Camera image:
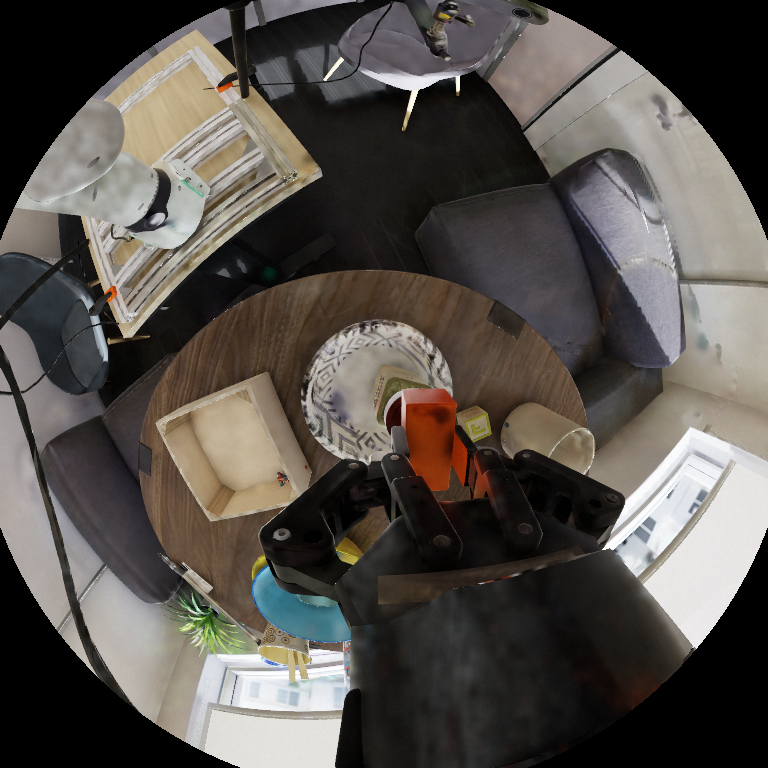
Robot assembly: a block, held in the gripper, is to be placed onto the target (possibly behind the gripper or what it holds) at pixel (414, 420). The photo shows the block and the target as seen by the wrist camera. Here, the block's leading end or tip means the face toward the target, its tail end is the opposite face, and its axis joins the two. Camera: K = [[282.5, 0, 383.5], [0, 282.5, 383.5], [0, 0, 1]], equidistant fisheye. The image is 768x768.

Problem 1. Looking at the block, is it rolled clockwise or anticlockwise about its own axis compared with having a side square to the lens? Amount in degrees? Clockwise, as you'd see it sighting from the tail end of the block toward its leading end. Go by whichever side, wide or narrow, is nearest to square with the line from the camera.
19° clockwise

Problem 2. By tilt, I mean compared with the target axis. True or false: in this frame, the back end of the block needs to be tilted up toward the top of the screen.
True

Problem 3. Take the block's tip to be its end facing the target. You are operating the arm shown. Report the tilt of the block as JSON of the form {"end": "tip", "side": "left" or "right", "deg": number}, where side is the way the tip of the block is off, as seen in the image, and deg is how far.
{"end": "tip", "side": "right", "deg": 5}

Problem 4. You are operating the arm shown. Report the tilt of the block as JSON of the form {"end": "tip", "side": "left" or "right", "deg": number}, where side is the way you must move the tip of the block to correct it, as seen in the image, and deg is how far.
{"end": "tip", "side": "left", "deg": 5}

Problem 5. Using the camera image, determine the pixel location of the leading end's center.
(422, 430)

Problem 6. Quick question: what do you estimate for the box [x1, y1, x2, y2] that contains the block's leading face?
[400, 387, 445, 468]

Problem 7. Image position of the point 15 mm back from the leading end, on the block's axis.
(425, 440)

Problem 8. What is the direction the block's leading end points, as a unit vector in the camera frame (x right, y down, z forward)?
[-0.02, -0.27, 0.96]

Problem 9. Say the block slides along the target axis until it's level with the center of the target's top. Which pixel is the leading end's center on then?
(415, 420)
